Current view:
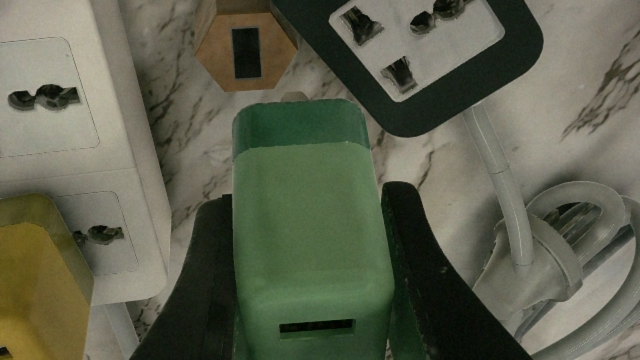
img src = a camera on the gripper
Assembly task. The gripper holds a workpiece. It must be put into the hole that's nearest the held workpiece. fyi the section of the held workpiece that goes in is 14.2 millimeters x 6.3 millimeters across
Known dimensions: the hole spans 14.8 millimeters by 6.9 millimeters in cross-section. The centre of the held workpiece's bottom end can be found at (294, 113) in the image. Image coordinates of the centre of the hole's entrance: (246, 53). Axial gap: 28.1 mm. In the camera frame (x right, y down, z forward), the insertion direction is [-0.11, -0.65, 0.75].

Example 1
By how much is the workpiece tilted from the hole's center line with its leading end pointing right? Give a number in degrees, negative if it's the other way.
2
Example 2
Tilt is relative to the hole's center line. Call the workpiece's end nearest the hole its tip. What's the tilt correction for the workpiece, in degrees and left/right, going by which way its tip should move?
2° left
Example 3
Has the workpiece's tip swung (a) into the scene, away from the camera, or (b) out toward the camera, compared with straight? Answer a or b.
b
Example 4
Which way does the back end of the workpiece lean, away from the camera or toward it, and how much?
Away from the camera, 7 degrees.
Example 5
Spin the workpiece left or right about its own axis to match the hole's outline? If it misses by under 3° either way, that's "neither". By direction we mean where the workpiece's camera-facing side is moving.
neither
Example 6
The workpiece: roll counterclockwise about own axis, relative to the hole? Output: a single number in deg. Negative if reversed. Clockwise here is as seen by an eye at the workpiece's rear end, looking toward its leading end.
1
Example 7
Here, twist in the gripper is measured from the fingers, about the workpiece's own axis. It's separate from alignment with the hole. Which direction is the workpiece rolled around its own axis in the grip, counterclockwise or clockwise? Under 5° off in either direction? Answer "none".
none
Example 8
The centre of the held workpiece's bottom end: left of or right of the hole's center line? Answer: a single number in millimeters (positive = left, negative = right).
-9.9
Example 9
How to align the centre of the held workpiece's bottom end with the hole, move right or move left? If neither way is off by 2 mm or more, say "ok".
left
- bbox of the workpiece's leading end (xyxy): [281, 90, 306, 136]
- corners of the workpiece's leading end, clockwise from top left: (281, 91), (305, 90), (306, 134), (284, 136)
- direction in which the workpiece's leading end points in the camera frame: [-0.09, -0.75, 0.66]
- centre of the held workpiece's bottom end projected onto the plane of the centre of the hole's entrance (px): (285, 50)
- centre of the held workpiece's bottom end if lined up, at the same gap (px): (251, 118)
